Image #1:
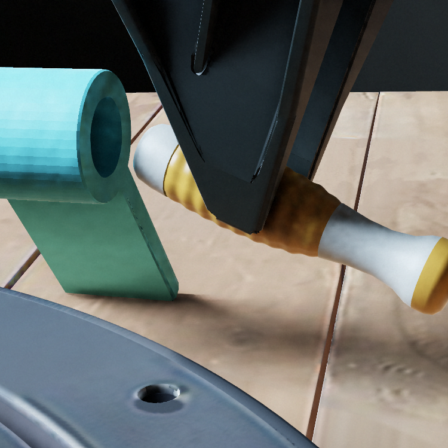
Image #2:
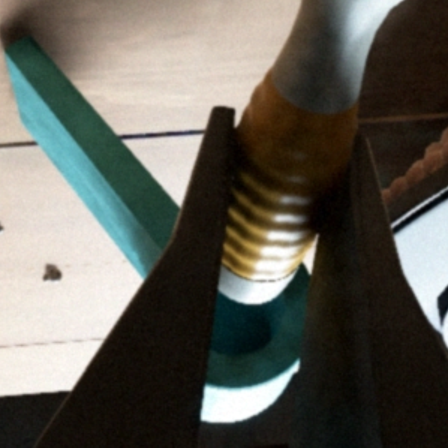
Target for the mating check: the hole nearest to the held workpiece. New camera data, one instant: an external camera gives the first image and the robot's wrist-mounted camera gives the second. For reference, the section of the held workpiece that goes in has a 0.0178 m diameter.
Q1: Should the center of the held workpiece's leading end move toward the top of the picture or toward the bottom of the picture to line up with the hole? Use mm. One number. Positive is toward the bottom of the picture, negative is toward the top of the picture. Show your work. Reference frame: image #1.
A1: Leading end at (144, 148), hole at (106, 137)
Gap along the axis ≈ 9.6 mm
Pushed straight in, it lands at (105, 146)
Its miss has a component of 9.8 px toward the bottom of the picture
Scale that way ≈ 4.34 px/mm
Offset = 9.8 / 4.34 = 2.3 mm
Answer: -2.3
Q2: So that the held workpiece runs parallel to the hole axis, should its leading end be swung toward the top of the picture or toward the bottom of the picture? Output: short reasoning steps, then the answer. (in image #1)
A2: Leading end at (144, 148)
50 mm back along its center line: (339, 234)
If it were straight, that would be at (359, 157)
The difference has a component of 77.5 px toward the bottom of the picture
At about 4.62 px/mm, that's 77.5 / 4.62 = 16.8 mm
Its tail end leans asin(16.8 / 50) = 20° that way, so its leading end points toward the top of the picture
Answer: down
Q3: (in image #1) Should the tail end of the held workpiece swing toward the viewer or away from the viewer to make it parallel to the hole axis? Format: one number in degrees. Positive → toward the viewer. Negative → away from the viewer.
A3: -3
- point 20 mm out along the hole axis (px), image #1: (188, 140)
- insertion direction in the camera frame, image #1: [-0.95, -0.06, 0.30]
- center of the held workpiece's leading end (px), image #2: (245, 278)
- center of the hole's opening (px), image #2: (234, 304)
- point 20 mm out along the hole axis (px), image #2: (243, 271)
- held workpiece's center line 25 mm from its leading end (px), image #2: (278, 185)
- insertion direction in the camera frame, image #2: [-0.16, 0.39, 0.91]
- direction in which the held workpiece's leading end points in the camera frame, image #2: [-0.27, 0.65, 0.71]
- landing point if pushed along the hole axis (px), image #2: (240, 293)
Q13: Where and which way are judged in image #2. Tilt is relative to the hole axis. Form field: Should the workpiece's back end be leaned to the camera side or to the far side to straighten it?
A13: The back end should be leaned 20° to the camera side.
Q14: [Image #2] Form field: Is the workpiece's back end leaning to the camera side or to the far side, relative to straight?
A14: The back end leans 20° to the far side.
